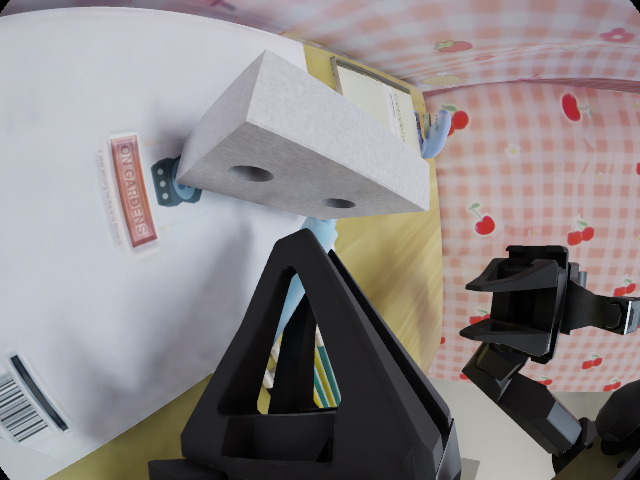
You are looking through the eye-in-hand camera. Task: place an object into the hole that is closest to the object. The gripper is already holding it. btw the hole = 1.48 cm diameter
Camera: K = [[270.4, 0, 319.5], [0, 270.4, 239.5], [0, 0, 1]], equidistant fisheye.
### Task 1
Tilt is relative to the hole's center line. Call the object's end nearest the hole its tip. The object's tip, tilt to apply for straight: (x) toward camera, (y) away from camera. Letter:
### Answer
x
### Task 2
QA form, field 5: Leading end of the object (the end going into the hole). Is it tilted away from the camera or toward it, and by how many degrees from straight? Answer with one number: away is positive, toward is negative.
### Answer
4.3°
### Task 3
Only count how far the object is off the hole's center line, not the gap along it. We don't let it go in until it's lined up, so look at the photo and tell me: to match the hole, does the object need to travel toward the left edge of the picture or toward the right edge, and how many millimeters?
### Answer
Toward the right edge, 4.8 mm
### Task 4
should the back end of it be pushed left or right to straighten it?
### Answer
right
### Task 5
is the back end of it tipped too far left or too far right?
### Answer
left
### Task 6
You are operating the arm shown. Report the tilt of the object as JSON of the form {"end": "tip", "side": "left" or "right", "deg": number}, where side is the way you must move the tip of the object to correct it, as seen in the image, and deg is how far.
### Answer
{"end": "tip", "side": "left", "deg": 23.8}
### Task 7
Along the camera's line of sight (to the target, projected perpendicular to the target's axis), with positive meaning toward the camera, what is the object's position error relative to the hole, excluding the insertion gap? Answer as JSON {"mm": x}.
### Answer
{"mm": 4.4}
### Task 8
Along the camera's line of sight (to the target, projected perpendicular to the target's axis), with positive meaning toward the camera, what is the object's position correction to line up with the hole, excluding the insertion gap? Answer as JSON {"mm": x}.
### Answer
{"mm": -4.4}
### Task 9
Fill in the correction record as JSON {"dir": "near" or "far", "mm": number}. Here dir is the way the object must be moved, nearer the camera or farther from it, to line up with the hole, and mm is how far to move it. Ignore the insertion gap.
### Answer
{"dir": "far", "mm": 4.4}
